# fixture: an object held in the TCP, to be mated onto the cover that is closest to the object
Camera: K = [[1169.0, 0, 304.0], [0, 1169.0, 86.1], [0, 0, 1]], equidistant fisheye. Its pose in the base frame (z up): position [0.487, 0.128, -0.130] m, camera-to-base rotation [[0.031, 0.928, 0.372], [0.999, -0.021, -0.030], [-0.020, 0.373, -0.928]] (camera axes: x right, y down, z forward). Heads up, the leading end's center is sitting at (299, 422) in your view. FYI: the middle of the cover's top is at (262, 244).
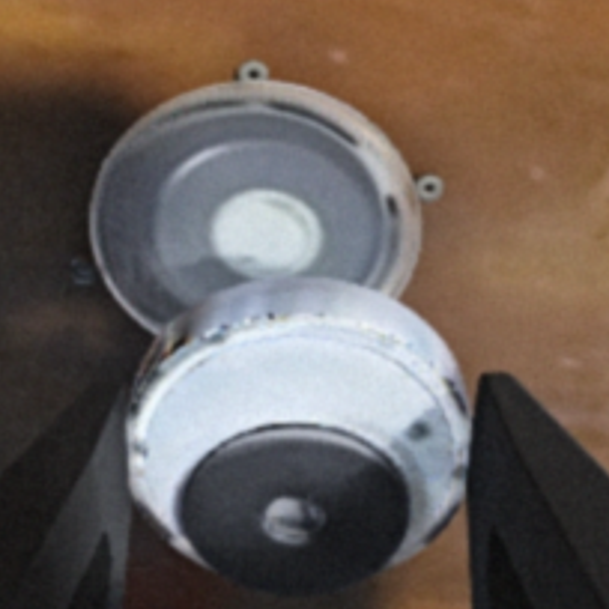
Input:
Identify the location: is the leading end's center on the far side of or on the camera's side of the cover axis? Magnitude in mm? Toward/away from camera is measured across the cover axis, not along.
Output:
2.3 mm to the far side
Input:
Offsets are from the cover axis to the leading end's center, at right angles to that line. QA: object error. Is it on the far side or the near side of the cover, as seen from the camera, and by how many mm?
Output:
Far side, 2.3 mm
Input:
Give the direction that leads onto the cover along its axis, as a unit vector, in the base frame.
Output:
[0.00, 0.00, -1.00]
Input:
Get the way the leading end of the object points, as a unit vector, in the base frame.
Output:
[0.04, -0.02, -1.00]
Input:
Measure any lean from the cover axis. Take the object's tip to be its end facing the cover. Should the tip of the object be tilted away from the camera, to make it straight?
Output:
No
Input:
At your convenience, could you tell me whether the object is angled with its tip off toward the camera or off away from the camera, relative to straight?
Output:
Away
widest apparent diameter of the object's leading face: 335 px
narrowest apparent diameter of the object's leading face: 268 px
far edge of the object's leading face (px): (288, 545)
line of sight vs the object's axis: 36°
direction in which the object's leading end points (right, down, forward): [0.00, -0.34, 0.94]
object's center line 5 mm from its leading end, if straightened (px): (297, 452)
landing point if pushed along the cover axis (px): (305, 263)
